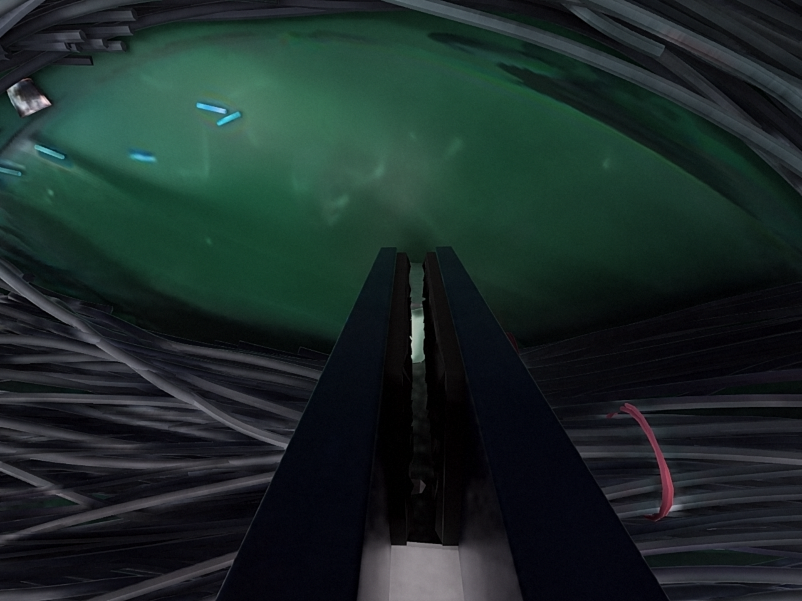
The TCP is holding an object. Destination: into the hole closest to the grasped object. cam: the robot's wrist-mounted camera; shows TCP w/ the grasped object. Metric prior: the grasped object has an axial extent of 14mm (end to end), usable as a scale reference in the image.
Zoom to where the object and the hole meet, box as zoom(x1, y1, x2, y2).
zoom(380, 280, 480, 380)
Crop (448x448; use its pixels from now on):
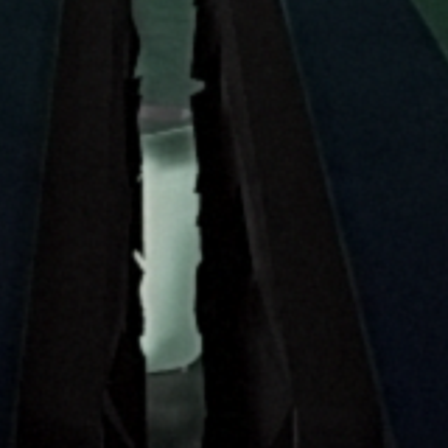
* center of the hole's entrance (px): x=151, y=360
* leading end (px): x=163, y=377
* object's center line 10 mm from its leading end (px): x=165, y=205
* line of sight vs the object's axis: 62.0°
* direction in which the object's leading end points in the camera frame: [0.00, 0.95, 0.32]
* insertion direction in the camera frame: [-0.05, 0.94, 0.33]
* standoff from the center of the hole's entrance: 0.1 mm
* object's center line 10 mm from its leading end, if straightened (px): x=176, y=206
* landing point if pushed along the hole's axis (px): x=163, y=379
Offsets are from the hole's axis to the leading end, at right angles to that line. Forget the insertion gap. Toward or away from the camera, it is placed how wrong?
Too much toward the camera
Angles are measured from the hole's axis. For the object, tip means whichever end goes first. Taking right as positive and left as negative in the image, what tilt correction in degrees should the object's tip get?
-3.2°
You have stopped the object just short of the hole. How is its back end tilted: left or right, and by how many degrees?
Left, 3.2°
